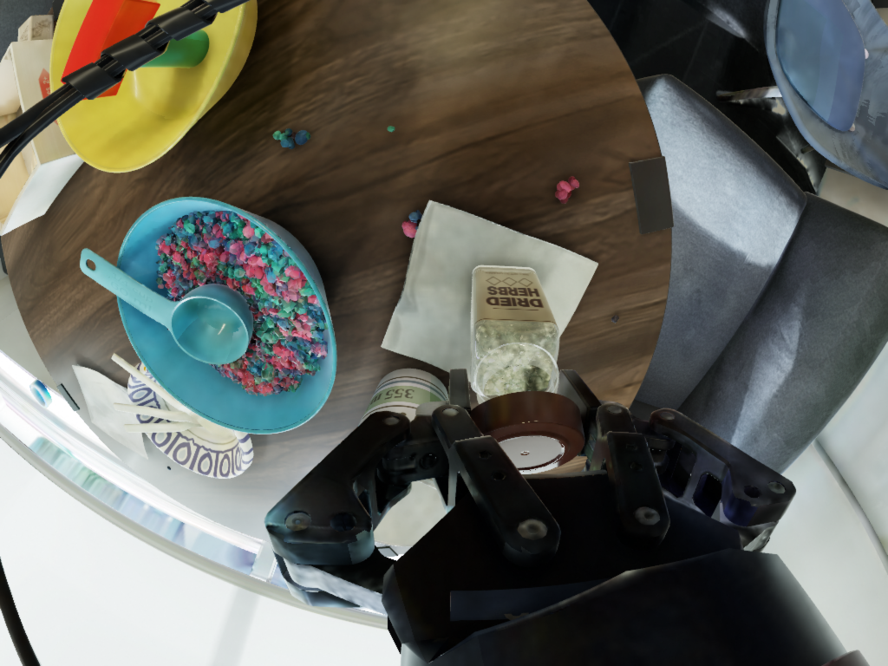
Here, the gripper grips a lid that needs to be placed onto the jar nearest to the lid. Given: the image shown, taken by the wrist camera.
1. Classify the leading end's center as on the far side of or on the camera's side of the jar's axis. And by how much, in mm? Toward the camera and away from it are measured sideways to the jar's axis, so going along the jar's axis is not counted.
6.9 mm to the camera's side
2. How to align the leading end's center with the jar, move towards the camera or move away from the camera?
away
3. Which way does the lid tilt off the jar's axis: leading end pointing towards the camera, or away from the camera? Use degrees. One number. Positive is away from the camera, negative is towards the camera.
-15
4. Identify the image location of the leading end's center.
[522, 423]
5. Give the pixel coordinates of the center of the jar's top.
[519, 393]
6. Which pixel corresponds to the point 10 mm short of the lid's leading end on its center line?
[524, 447]
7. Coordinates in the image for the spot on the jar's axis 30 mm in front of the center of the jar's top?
[526, 442]
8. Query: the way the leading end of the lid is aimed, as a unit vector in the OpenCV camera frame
[0.02, -0.72, 0.69]
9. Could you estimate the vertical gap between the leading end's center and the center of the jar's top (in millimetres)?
26.4
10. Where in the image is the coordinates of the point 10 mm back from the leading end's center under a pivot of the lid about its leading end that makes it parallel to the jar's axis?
[524, 443]
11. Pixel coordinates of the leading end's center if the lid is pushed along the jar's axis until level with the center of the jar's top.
[516, 381]
